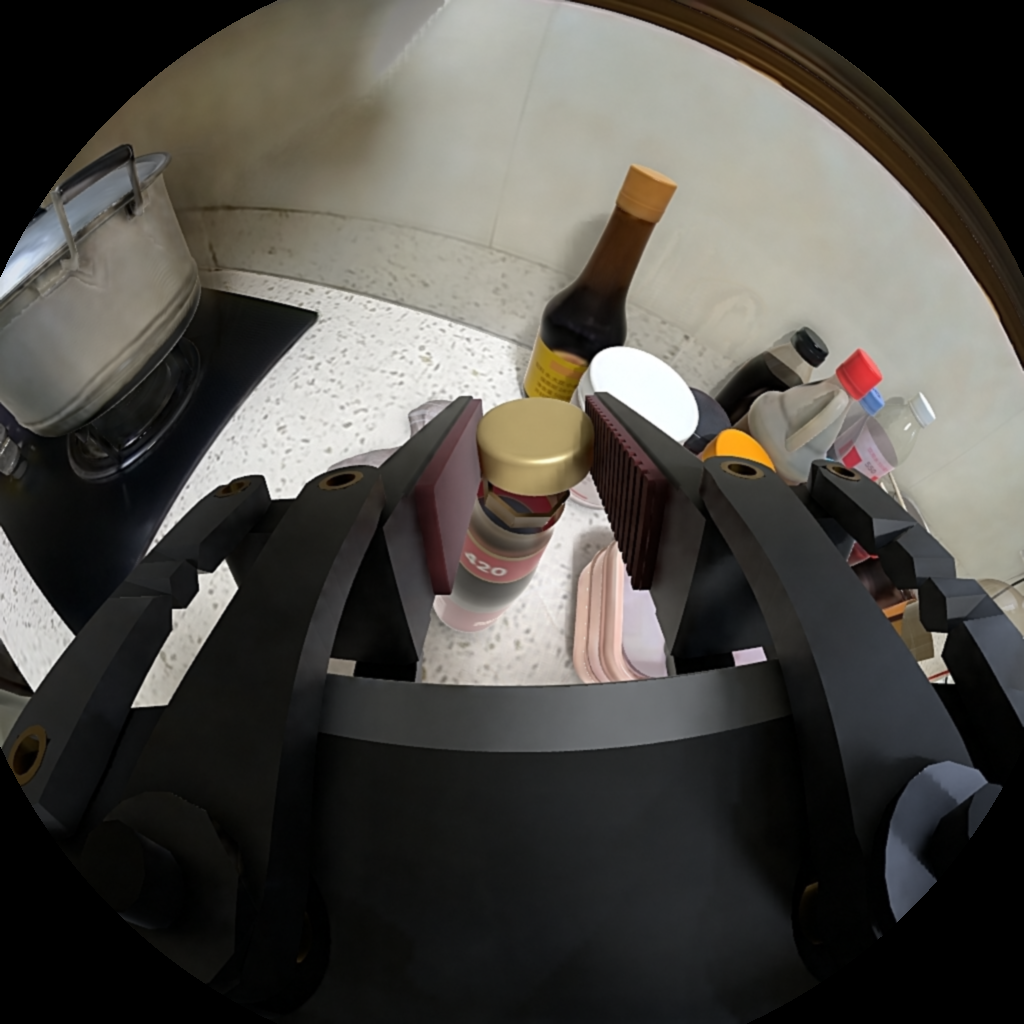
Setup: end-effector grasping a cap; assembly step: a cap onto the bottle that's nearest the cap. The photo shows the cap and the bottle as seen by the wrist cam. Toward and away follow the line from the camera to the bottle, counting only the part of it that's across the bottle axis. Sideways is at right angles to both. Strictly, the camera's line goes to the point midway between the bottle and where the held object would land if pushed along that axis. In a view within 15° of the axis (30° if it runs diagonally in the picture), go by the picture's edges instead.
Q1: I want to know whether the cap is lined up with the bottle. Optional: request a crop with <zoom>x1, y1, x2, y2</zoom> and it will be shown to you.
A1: <zoom>400, 370, 600, 570</zoom>
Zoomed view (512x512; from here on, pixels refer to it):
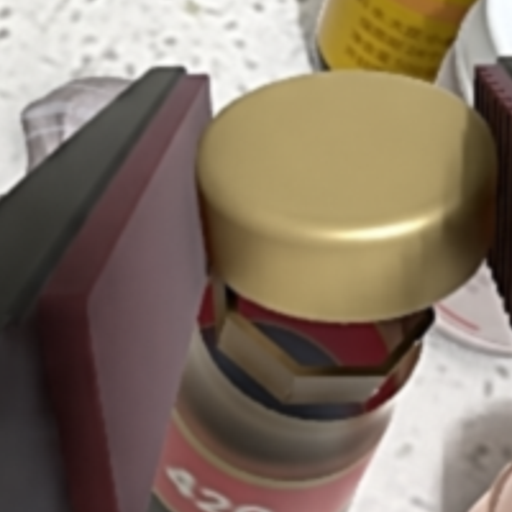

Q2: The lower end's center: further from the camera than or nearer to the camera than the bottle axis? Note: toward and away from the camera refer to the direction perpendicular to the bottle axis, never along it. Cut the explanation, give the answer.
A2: further

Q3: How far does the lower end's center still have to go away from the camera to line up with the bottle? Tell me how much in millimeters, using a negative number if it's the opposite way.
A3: -1.6

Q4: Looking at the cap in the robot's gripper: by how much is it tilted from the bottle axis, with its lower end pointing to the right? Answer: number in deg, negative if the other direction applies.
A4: +22

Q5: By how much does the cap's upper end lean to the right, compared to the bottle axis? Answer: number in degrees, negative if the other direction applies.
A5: -22

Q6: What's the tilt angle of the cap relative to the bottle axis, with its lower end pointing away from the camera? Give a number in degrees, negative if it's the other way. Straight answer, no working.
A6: -13

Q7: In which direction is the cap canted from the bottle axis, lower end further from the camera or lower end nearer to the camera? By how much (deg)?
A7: nearer, 13°
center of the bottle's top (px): [329, 278]
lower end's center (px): [347, 225]
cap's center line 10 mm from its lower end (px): [345, 153]
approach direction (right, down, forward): [-0.21, 0.41, 0.89]
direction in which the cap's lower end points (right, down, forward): [0.06, 0.70, 0.71]
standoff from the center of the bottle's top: 9.4 mm
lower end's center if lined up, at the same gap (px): [349, 239]
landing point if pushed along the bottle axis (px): [327, 265]
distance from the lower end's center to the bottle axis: 1.9 mm
